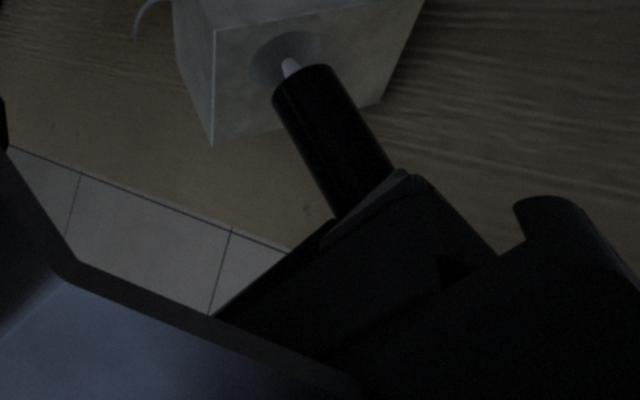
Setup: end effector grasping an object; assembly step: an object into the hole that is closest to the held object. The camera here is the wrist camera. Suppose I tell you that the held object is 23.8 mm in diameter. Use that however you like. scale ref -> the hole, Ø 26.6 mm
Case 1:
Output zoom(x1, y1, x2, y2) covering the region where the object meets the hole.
zoom(190, 0, 490, 300)
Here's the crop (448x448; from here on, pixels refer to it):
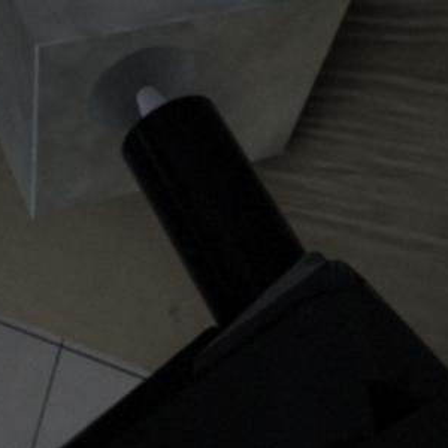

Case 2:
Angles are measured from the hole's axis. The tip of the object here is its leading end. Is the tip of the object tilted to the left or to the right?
The tip is tilted to the left.

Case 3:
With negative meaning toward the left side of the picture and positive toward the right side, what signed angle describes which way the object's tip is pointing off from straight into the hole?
-3°

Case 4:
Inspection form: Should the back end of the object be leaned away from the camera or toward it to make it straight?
The back end should be leaned 3° toward the camera.
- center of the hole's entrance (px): [143, 89]
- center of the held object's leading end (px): [145, 93]
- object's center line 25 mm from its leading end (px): [196, 178]
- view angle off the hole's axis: 54°
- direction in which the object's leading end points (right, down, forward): [-0.47, -0.83, 0.32]
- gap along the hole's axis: 1.2 mm
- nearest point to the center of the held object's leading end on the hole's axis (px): [145, 93]
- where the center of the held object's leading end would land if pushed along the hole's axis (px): [143, 89]
